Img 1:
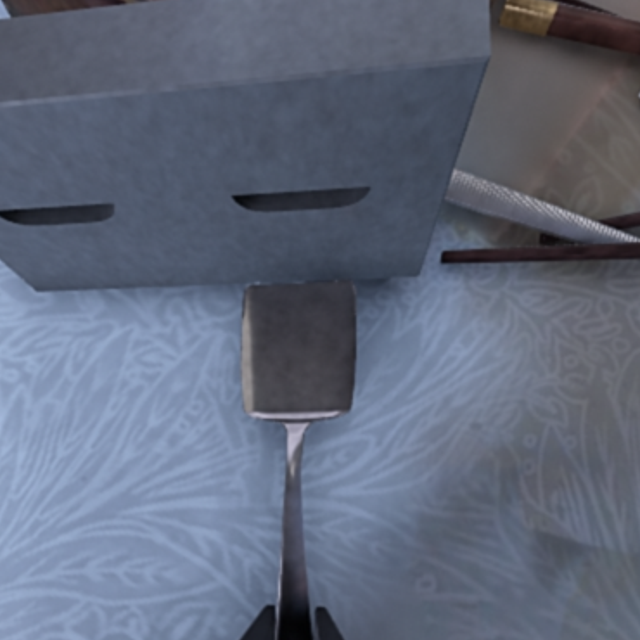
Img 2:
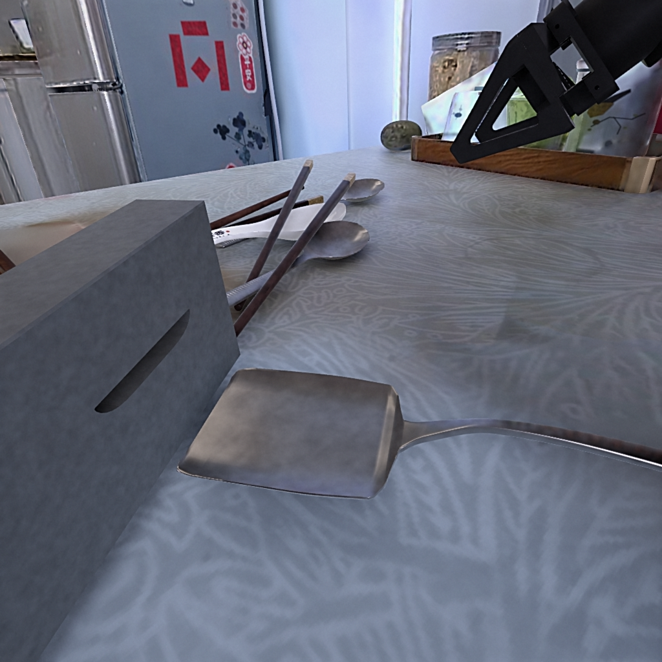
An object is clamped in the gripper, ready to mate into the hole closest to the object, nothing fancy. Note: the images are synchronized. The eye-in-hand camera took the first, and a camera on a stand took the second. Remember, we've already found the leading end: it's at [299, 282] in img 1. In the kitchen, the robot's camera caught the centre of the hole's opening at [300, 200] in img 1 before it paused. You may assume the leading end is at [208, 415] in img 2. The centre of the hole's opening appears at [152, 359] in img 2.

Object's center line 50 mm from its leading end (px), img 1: [297, 421]
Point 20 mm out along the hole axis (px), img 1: [298, 262]
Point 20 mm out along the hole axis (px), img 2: [222, 368]
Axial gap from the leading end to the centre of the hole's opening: 13.0 mm
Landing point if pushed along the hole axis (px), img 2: [166, 409]
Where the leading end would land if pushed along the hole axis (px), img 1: [300, 248]
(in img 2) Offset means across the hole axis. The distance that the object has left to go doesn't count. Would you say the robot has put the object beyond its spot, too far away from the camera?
Yes
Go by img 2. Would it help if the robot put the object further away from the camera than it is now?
No
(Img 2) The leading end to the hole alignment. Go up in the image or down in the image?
Up
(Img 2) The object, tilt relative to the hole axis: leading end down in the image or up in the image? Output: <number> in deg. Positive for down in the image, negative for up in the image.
+1
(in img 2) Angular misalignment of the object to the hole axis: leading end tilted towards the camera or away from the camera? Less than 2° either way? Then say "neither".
neither
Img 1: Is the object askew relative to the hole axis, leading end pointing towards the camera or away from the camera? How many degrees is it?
Away, 1°
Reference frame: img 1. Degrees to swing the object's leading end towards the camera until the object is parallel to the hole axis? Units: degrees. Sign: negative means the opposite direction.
+1
